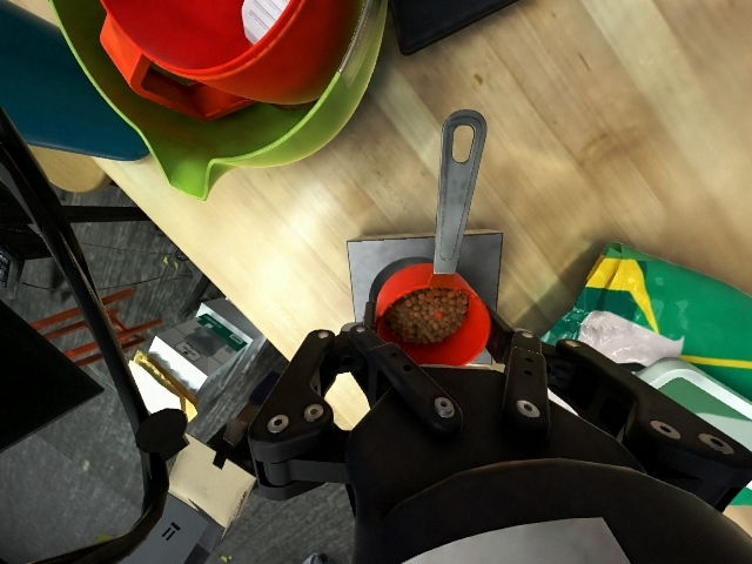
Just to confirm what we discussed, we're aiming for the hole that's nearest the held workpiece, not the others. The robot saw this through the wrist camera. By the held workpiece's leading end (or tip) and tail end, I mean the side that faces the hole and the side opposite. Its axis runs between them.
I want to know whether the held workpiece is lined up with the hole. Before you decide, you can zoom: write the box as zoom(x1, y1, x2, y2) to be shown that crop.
zoom(320, 180, 540, 400)
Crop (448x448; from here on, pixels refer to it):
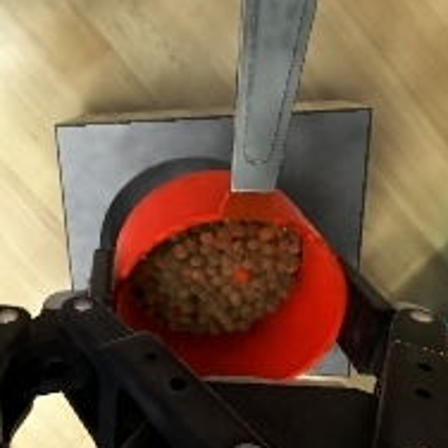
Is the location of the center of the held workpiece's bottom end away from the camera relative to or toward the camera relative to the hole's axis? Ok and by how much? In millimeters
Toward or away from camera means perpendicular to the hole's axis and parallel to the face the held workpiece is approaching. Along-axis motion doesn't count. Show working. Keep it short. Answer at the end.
Leading end at (209, 258), hole at (194, 252)
Gap along the axis ≈ 10.8 mm
Pushed straight in, it lands at (209, 247)
Its miss has a component of 5.8 px toward the camera
Scale that way ≈ 2.32 px/mm
Offset = 5.8 / 2.32 = 2.5 mm
Answer: Toward, 2.5 mm
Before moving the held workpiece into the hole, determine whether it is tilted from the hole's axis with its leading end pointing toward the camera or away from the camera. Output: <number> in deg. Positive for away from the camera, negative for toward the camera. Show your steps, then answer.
If it were straight, the held workpiece would be seen about 23° from end-on
It's seen about 34° from end-on
Its tail end leans 34 - 23 = 11° away from the camera, so its leading end points toward the camera
Answer: -11
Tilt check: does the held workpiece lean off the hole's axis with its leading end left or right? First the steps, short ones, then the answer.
Leading end at (209, 258)
30 mm back along its center line: (225, 309)
If it were straight, that would be at (211, 294)
The difference has a component of 15.1 px right
At about 3.22 px/mm, that's 15.1 / 3.22 = 4.7 mm
Its tail end leans asin(4.7 / 30) = 9° that way, so its leading end points left
Answer: Left
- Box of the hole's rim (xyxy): [100, 157, 296, 338]
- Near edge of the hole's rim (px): (194, 156)
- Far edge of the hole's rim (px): (193, 338)
